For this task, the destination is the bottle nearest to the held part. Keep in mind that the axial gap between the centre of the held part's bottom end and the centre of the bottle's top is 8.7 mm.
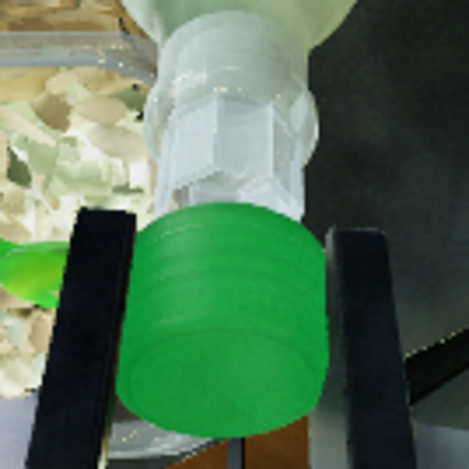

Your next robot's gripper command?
Move the held part 1.6 mm away from the camera. Then push it straight on.
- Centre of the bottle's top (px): (227, 218)
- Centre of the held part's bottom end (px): (225, 260)
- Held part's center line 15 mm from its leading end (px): (222, 364)
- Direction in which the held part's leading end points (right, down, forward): [-0.05, -0.67, 0.74]
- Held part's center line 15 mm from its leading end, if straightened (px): (220, 361)
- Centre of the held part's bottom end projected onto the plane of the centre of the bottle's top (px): (227, 209)
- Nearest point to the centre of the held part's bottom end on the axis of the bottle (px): (225, 269)
